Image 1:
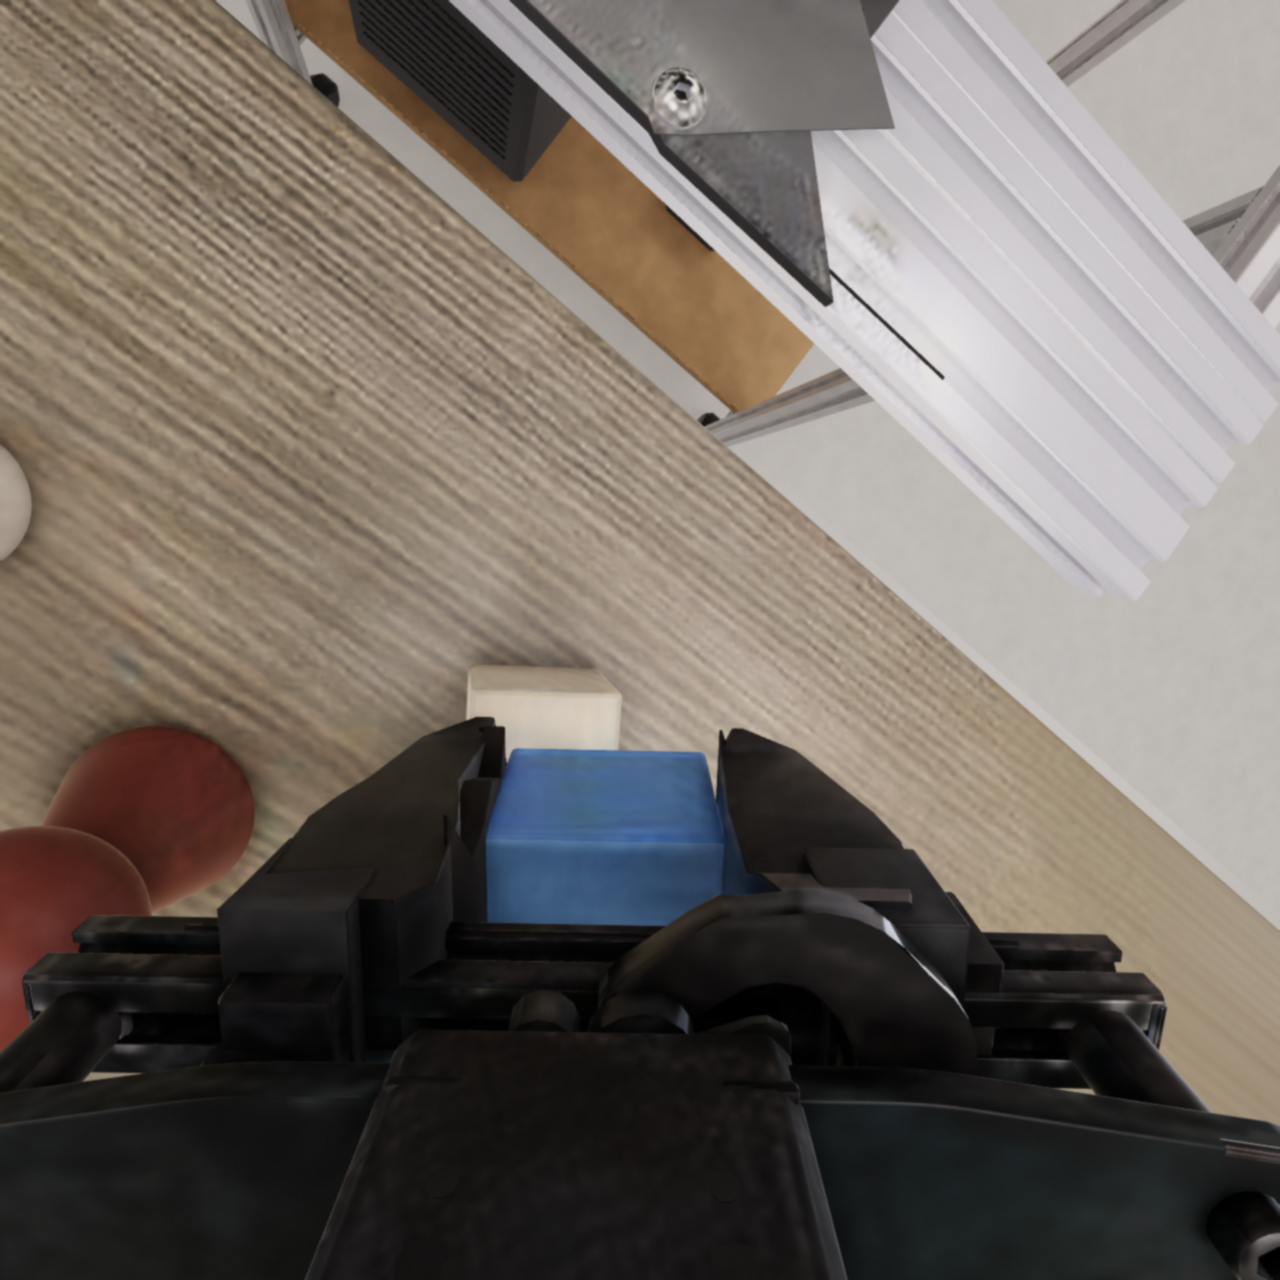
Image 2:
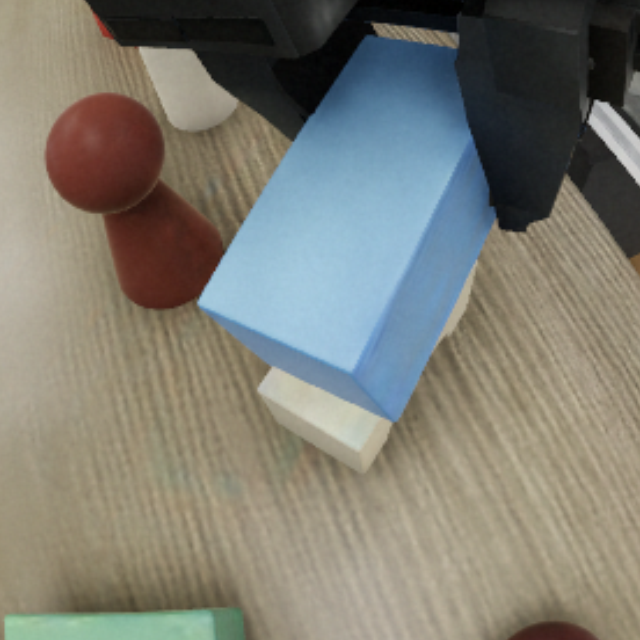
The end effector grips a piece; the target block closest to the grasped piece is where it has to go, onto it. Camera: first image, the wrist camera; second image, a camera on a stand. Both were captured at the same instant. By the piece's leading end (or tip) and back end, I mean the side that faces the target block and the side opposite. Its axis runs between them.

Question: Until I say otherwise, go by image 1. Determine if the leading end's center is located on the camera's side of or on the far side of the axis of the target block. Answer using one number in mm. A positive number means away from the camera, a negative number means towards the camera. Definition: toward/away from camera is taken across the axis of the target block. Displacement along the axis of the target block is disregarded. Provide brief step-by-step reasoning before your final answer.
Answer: Image 1: leading end at [605, 921], target block at [539, 839]
Image 2: leading end at [399, 257], target block at [372, 320]
Let g be the gap along the axis, d the offset away from image 1's camera, and s the offset to the right in image 1
s ≈ 6.7 mm
In image 1 it looks 14.9 mm out along the axis: 0.37 g + 0.93 d - 0.05 s = 14.9
In image 2 it looks 11.7 mm out along the axis: 0.42 g - 0.88 d - 0.23 s = 11.7
Solving: g = 35.9 mm, d = 2.1 mm
So: +2.1
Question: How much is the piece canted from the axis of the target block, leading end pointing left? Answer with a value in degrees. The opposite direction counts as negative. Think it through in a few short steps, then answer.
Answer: Leading end at [605, 921]
10 mm back along its center line: [603, 961]
If it were straight, that would be at [617, 952]
The difference has a component of 15.8 px left
At about 6.97 px/mm, that's 15.8 / 6.97 = 2.3 mm
Its back end leans asin(2.3 / 10) = 13° that way, so its leading end points right
So: -13
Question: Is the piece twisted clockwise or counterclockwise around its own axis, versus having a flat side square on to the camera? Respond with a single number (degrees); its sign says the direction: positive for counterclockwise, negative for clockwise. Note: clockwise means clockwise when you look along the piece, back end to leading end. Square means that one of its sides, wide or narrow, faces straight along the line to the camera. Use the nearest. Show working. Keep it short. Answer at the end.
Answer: Across its leading end, its midline runs from [514, 919] to [696, 922]
Square to the camera, that would run from [514, 917] to [696, 924]
So it's rolled about 2° counterclockwise
So: +2
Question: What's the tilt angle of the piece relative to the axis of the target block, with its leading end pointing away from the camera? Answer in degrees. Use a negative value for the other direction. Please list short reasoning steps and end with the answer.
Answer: Leading end at [605, 921]
10 mm back along its center line: [603, 961]
If it were straight, that would be at [617, 952]
The difference has a component of 4.6 px away from the camera
At about 6.32 px/mm, that's 4.6 / 6.32 = 0.7 mm
Its back end leans asin(0.7 / 10) = 4° that way, so its leading end points towards the camera
So: -4
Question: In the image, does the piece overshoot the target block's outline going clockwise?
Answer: No.
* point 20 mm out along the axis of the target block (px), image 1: [550, 881]
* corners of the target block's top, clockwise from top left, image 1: [469, 687], [624, 691], [604, 980], [455, 987]
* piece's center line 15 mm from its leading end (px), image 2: [379, 215]
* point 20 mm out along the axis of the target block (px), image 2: [370, 281]
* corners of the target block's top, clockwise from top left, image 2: [382, 209], [480, 257], [359, 454], [253, 389]
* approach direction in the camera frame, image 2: [0.07, 0.39, 0.92]
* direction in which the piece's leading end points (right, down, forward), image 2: [0.31, 0.35, 0.88]
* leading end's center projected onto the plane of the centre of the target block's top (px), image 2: [397, 333]
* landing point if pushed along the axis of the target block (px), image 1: [575, 838]
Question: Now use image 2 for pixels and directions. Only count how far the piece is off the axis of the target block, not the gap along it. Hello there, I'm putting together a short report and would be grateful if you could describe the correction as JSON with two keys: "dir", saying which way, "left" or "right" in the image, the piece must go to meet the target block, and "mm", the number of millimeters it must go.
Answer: {"dir": "left", "mm": 6.1}
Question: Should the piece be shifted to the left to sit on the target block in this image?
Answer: Yes
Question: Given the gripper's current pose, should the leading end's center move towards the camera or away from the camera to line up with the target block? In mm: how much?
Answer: 3.5 mm away
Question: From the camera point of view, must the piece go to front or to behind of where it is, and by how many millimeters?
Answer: To behind, 3.5 mm
